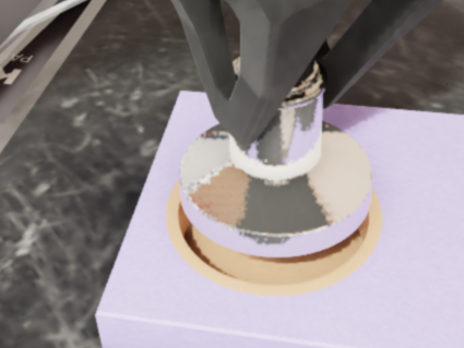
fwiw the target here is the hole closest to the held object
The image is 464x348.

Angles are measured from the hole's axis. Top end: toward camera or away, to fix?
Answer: toward
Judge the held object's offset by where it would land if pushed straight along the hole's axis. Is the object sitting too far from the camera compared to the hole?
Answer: Yes
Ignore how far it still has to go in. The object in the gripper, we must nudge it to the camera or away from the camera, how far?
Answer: To the camera, 1.5 mm.
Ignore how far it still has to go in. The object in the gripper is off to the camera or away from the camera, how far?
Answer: Away from the camera, 1.5 mm.
